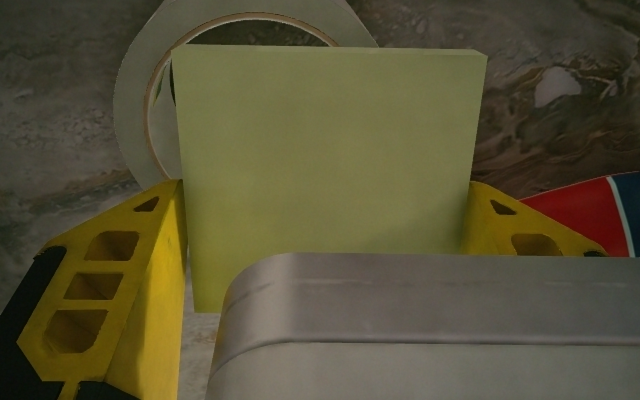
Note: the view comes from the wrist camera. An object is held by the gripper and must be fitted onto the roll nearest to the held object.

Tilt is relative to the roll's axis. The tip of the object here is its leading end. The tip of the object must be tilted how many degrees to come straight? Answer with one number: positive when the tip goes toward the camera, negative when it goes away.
+8°
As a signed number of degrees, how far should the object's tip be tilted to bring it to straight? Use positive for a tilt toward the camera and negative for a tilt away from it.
+8°
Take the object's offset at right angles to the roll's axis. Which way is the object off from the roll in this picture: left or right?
right
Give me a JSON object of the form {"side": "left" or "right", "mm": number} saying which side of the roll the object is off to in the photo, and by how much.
{"side": "right", "mm": 19}
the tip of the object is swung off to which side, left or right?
right
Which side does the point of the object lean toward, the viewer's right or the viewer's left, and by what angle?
The viewer's right, 4°
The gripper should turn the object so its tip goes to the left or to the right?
So the tip goes to the left.
